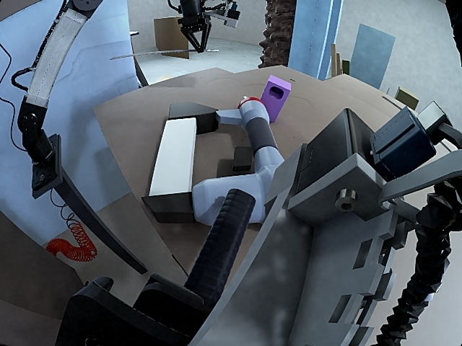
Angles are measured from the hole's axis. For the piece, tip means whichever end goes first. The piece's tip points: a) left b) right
b
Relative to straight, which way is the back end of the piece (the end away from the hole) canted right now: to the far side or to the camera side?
Camera side
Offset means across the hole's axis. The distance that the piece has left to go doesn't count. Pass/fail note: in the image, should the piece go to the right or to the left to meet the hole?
To the right
